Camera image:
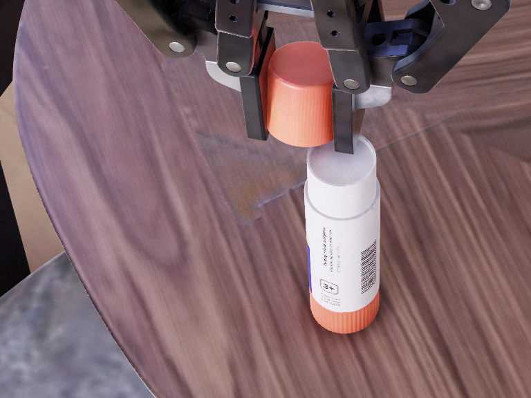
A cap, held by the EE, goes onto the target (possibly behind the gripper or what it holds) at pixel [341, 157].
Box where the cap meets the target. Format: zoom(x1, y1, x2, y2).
zoom(170, 0, 390, 220)
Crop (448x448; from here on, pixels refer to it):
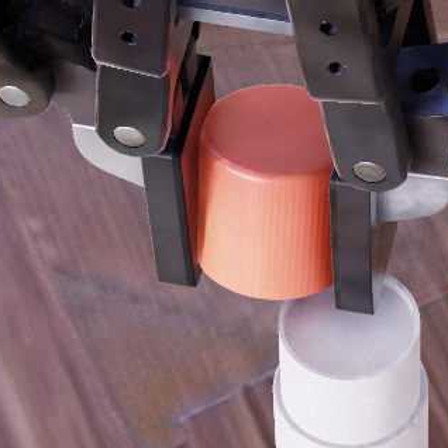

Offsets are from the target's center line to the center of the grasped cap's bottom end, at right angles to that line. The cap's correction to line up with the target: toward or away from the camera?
Toward

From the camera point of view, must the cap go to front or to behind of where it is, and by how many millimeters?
To front, 13 mm

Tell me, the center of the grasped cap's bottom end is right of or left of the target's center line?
left

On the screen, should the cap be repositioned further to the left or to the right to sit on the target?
It should be repositioned further to the right.

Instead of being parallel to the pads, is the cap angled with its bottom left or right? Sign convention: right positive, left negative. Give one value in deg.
-1

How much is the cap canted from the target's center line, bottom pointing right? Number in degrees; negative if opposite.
-4

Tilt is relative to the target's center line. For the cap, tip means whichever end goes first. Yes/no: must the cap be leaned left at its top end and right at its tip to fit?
yes

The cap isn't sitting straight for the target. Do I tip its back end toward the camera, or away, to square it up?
Toward

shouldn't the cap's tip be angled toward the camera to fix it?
no

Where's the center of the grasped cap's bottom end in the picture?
[273, 250]

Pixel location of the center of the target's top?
[349, 322]

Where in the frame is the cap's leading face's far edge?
[271, 201]

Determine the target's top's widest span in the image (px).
142 px

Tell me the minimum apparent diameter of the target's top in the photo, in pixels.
115 px

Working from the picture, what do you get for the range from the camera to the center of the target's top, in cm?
58.3 cm

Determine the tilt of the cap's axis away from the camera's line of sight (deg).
51 degrees

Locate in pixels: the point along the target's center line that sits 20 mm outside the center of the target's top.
[347, 250]

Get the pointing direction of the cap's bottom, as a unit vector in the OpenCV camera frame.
[-0.02, 0.75, 0.66]

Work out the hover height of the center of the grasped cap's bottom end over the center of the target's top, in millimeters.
4 mm

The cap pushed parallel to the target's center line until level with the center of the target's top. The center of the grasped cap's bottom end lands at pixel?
[274, 263]
